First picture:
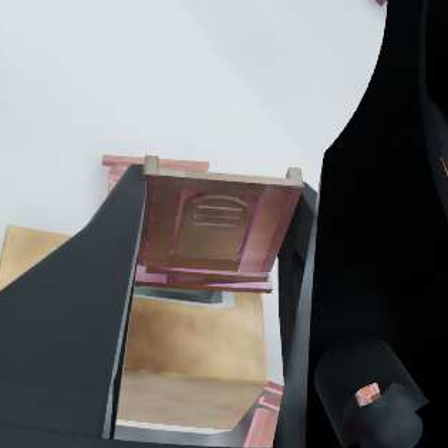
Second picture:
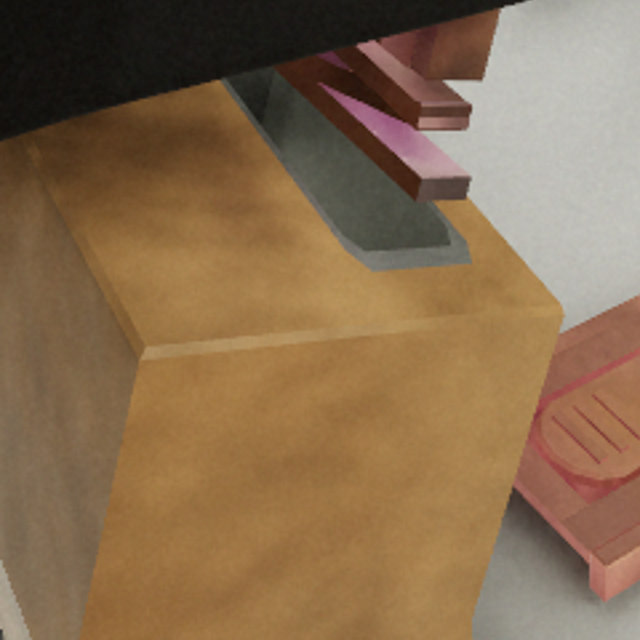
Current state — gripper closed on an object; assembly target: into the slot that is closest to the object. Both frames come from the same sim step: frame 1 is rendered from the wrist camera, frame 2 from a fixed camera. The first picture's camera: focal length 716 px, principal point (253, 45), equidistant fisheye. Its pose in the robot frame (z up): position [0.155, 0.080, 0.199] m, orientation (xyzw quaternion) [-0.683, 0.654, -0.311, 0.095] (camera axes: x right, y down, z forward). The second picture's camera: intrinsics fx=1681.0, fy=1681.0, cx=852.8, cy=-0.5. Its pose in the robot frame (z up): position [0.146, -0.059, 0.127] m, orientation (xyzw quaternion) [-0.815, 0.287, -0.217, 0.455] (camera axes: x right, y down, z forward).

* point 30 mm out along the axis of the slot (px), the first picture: (169, 198)
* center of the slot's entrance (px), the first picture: (143, 278)
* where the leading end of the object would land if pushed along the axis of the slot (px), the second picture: (318, 199)
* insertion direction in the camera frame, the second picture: [-0.31, 0.90, 0.30]
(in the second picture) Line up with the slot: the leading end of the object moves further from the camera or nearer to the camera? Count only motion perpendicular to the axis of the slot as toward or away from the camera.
further
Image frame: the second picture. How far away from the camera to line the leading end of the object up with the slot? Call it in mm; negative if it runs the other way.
11
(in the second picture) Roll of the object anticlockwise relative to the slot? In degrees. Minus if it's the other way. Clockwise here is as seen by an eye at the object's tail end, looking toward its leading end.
2
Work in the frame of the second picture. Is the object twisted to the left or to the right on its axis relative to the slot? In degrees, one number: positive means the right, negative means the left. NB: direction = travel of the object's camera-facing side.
2
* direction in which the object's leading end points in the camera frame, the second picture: [-0.28, 0.93, 0.22]
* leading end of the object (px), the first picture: (196, 282)
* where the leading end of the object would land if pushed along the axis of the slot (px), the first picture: (188, 300)
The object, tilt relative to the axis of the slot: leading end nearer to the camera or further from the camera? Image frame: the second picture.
nearer
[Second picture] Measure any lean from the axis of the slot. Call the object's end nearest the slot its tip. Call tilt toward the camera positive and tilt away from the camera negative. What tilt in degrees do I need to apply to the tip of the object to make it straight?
-5°
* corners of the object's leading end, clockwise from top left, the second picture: (233, 31), (279, 32), (465, 199), (414, 201)
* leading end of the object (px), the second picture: (340, 109)
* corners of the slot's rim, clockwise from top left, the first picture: (64, 249), (222, 273), (222, 305), (59, 282)
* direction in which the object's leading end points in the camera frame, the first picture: [-0.20, 0.79, 0.59]
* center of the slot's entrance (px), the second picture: (319, 134)
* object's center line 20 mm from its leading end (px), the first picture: (210, 226)
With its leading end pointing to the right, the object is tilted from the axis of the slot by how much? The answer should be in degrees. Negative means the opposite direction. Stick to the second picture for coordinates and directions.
1
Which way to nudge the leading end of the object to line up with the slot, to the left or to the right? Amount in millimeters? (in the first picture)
11 mm left
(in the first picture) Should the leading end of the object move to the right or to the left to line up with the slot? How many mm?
11 mm left
